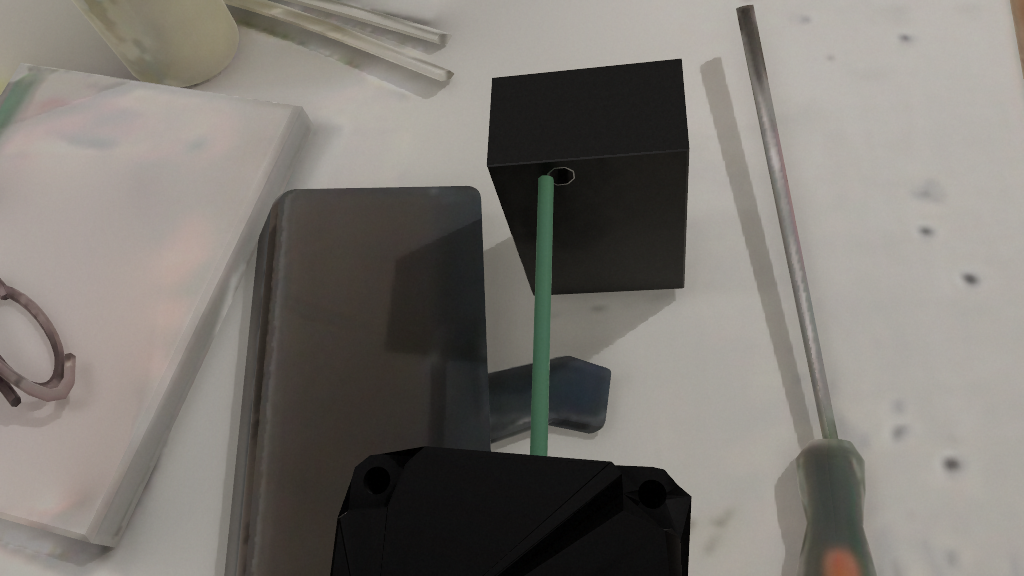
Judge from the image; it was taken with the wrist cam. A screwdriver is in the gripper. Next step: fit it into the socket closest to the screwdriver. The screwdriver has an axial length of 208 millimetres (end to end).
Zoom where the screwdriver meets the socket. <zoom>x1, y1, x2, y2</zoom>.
<zoom>480, 130, 610, 260</zoom>
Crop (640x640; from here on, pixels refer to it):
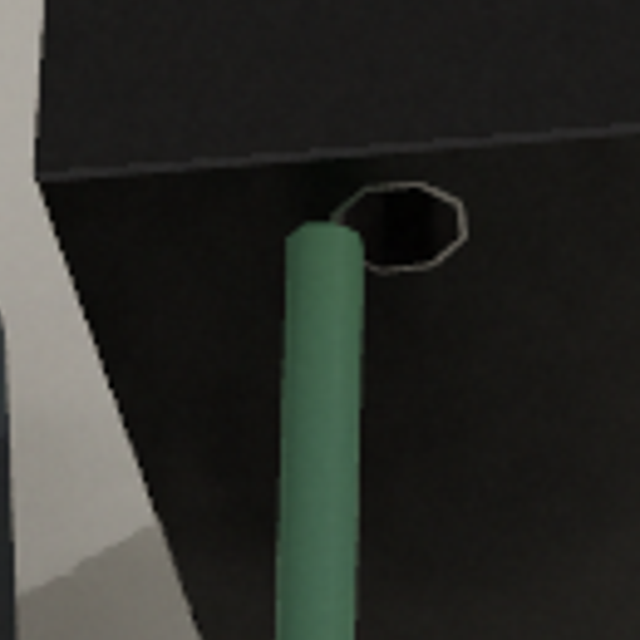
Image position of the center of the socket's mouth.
(400, 228)
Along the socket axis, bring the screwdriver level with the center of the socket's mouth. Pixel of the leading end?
(327, 209)
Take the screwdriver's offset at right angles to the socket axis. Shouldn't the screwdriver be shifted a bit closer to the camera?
No
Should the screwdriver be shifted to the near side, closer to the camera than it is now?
No
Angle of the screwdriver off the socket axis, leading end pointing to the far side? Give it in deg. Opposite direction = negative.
-5
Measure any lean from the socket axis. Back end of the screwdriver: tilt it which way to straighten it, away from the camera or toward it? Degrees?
Toward the camera, 5°
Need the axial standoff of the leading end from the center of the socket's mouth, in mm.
2
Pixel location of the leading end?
(326, 243)
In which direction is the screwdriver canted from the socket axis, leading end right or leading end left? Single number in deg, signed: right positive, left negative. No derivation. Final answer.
1
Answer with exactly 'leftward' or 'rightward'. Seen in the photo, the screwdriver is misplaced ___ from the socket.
leftward
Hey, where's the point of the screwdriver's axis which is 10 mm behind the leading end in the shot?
(322, 392)
